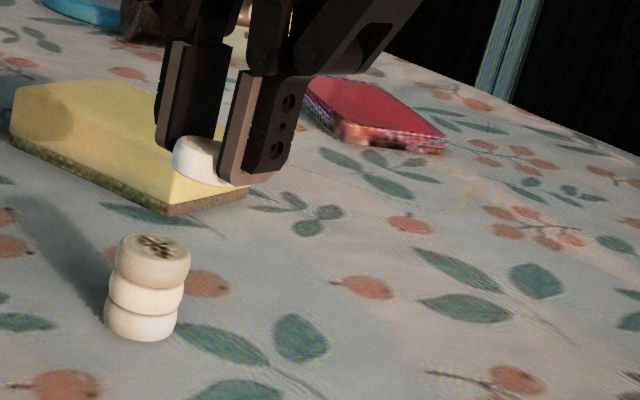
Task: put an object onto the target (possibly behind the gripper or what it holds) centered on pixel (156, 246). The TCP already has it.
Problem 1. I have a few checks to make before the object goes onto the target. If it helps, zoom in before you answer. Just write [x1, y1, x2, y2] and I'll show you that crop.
[60, 80, 290, 310]
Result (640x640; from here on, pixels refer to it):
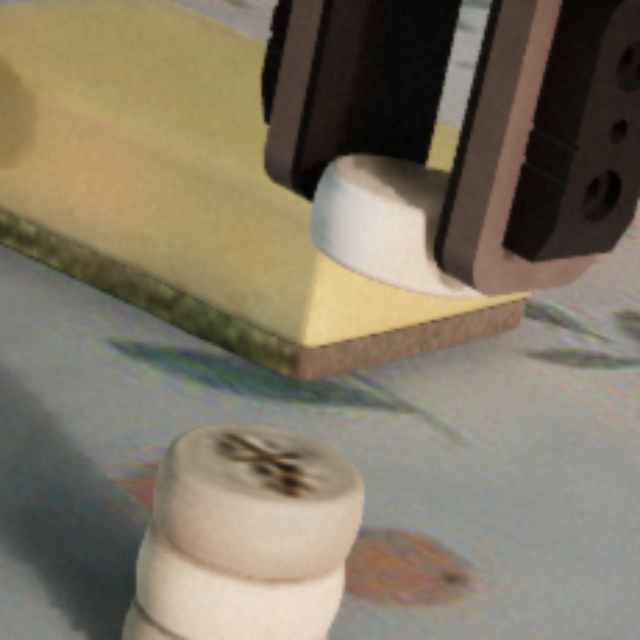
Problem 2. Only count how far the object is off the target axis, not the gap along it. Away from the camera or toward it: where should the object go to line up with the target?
Toward it
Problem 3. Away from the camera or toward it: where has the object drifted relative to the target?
Away from it
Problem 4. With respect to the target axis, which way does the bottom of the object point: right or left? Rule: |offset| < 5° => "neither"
neither
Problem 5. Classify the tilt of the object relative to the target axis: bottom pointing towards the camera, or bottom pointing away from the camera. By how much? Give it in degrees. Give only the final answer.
towards, 3°
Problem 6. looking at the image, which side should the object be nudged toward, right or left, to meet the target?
left
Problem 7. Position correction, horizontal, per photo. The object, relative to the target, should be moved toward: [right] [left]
Left
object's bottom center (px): (403, 264)
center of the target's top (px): (267, 462)
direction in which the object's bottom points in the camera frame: [-0.30, 0.92, 0.26]
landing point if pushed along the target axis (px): (361, 444)
